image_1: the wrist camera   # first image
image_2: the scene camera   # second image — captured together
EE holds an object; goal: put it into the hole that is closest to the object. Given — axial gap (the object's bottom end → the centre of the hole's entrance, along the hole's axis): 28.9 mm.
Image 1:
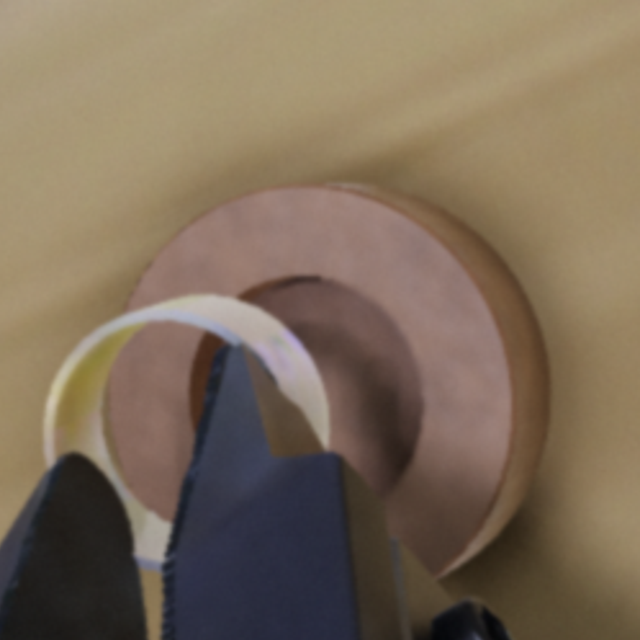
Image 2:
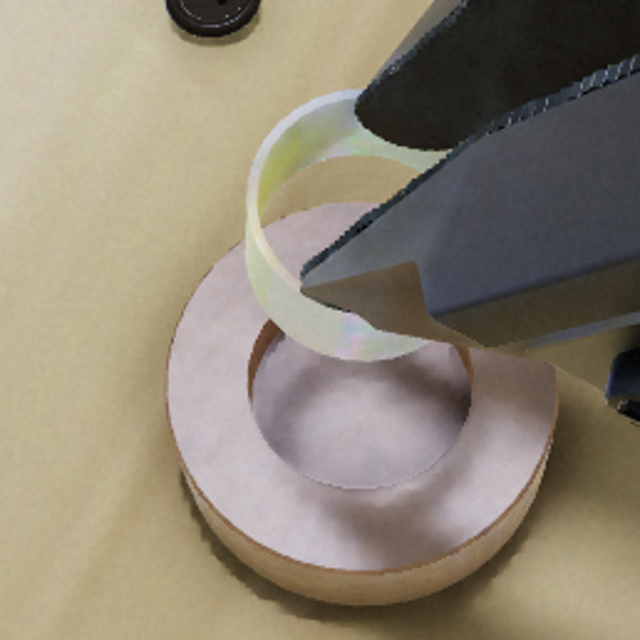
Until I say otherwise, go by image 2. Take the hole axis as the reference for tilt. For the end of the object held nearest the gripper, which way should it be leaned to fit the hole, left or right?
left

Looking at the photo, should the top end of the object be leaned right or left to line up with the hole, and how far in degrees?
Left, 5°

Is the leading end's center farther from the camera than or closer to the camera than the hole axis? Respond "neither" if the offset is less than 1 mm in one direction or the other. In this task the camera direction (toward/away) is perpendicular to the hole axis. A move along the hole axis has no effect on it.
farther
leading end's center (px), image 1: (208, 419)
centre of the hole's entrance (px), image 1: (303, 399)
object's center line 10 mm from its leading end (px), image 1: (169, 439)
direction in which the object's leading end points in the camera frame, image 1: [0.32, 0.00, 0.95]
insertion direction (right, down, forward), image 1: [0.38, 0.05, 0.92]
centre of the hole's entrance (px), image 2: (359, 379)
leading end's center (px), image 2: (361, 251)
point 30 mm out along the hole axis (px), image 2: (353, 264)
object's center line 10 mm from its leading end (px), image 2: (369, 203)
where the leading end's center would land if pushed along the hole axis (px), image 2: (366, 363)
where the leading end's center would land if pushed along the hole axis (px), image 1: (320, 390)
